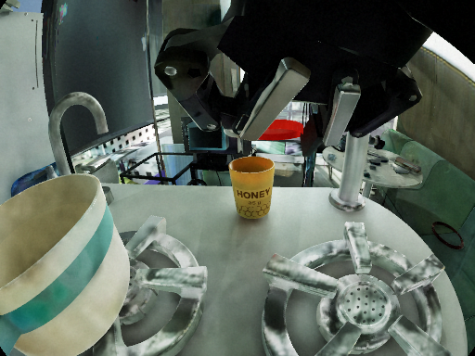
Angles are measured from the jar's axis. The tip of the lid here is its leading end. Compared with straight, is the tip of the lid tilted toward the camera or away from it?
The tip is tilted 25° toward the camera.

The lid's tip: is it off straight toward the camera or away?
Toward, by 25°.

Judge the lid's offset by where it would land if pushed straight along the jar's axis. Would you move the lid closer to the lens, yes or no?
No

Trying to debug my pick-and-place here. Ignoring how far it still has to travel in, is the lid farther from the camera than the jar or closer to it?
Closer

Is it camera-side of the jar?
Yes.

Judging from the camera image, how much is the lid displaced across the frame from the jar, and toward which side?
22.5 mm toward the right

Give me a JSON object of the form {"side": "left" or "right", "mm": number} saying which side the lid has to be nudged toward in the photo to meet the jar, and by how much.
{"side": "left", "mm": 22.5}
